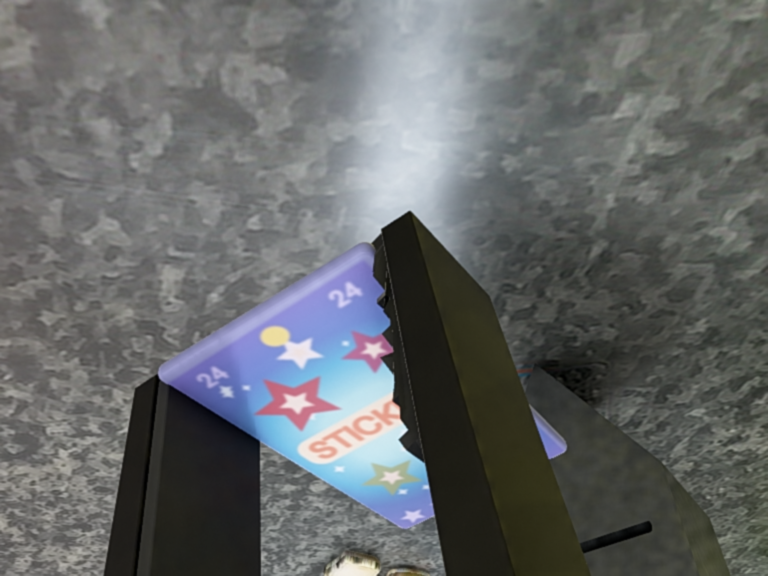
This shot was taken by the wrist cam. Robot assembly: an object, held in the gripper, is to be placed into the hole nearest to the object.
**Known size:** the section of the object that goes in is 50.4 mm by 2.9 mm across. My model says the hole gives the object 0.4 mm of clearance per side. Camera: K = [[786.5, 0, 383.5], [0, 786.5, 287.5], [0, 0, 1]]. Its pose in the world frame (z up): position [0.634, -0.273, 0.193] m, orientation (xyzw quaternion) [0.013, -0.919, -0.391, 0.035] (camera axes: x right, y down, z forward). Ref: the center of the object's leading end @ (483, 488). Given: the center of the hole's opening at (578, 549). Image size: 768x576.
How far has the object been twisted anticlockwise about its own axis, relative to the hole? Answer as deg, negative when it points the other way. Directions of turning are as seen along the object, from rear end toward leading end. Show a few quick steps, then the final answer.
Across its leading end, its midline runs from (407, 525) to (565, 448)
Matched to the hole, that would run from (406, 518) to (567, 456)
So it's rolled about 5° anticlockwise
Answer: 5

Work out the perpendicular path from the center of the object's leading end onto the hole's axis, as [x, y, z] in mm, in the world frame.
[5.1, 4.0, -14.4]

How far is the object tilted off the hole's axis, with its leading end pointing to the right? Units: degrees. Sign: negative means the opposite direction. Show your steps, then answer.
Leading end at (483, 488)
50 mm back along its center line: (365, 398)
If it were straight, that would be at (368, 397)
The difference has a component of 2.6 px to the left
At about 4.08 px/mm, that's 2.6 / 4.08 = 0.6 mm
Its rear end leans asin(0.6 / 50) = 1° that way, so its leading end points to the right
Answer: 1

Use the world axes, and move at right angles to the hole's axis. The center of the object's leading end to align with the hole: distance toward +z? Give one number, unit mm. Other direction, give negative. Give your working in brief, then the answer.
Move to the right ≈ -7.4 mm, along [-0.79, -0.61, 0.07]
Move toward the bottom of the picture ≈ -13.9 mm, along [0.05, 0.04, 1.00]
z: -7.4 × 0.07 + -13.9 × 1.0 = -14.4 mm
Answer: -14.4

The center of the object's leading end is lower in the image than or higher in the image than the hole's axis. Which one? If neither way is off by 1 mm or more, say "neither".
Lower

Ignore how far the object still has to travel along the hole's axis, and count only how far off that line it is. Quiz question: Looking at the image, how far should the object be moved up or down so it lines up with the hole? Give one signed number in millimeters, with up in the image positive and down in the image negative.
+13.9 mm

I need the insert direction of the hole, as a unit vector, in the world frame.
[-0.61, 0.79, 0.00]

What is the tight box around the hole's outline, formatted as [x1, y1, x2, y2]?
[509, 522, 652, 574]

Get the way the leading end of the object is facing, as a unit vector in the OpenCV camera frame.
[0.58, 0.54, 0.61]

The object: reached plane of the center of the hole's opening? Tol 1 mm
No

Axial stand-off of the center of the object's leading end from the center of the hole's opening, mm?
79.4 mm
